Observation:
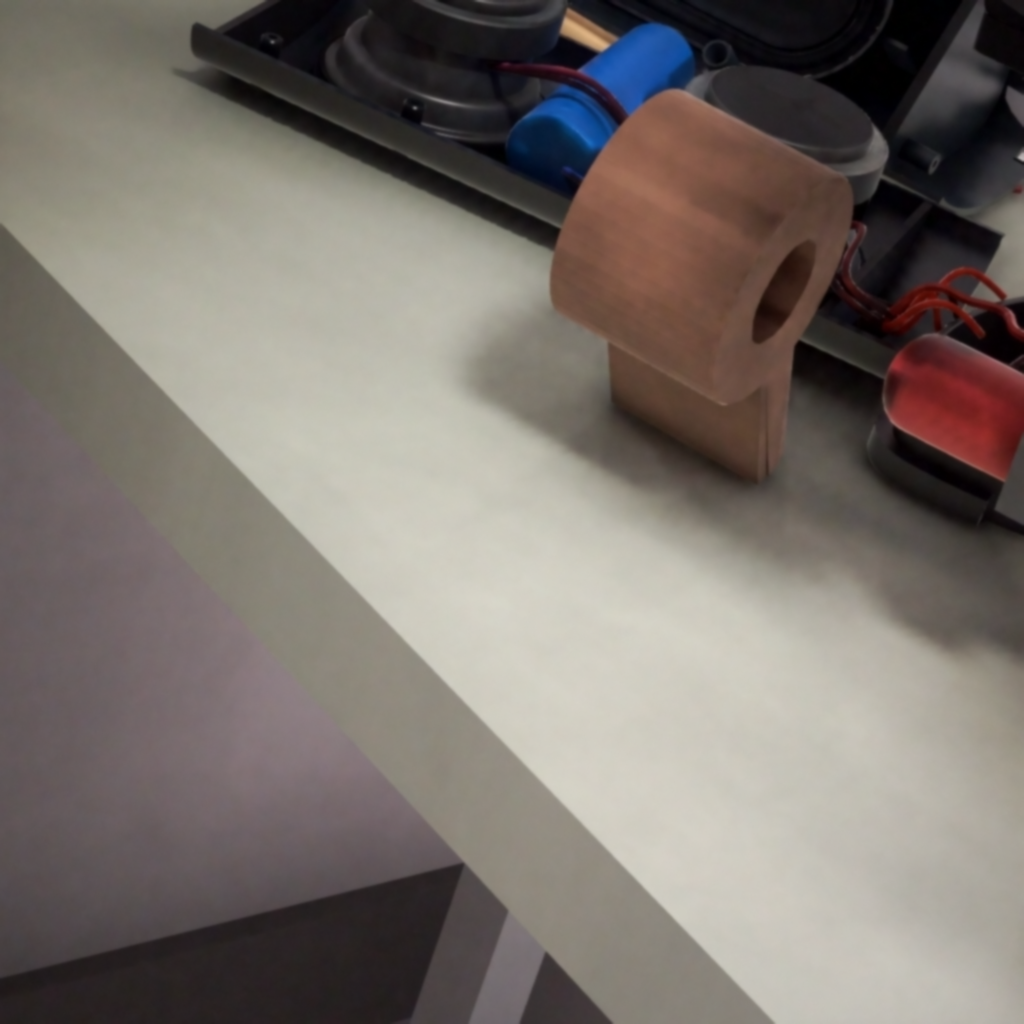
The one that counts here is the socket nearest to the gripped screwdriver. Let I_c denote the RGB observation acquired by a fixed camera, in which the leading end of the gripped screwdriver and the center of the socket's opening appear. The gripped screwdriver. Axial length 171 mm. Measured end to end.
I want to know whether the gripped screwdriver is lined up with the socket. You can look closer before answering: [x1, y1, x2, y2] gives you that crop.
[624, 130, 1024, 530]
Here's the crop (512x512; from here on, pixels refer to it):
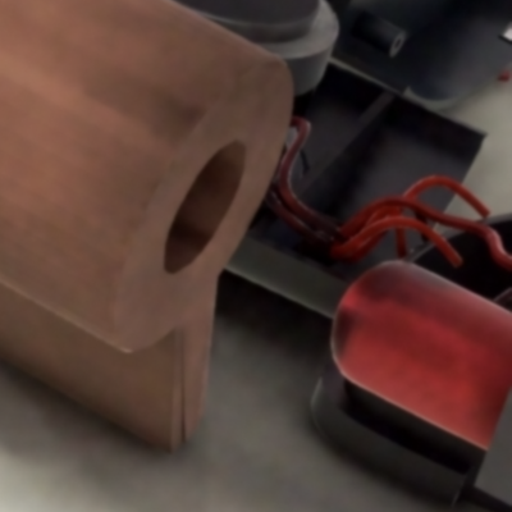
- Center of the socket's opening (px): [204, 207]
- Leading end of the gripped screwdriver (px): [344, 302]
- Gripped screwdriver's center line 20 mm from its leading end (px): [472, 370]
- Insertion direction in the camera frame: [-0.81, -0.48, 0.34]
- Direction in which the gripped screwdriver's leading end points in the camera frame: [-0.81, -0.47, 0.34]
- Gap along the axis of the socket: 24 mm
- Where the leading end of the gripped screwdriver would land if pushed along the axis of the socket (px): [198, 221]
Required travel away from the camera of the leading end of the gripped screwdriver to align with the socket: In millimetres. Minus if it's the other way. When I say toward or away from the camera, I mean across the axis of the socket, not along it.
-1
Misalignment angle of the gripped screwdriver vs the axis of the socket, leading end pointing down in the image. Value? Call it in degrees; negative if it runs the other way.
1
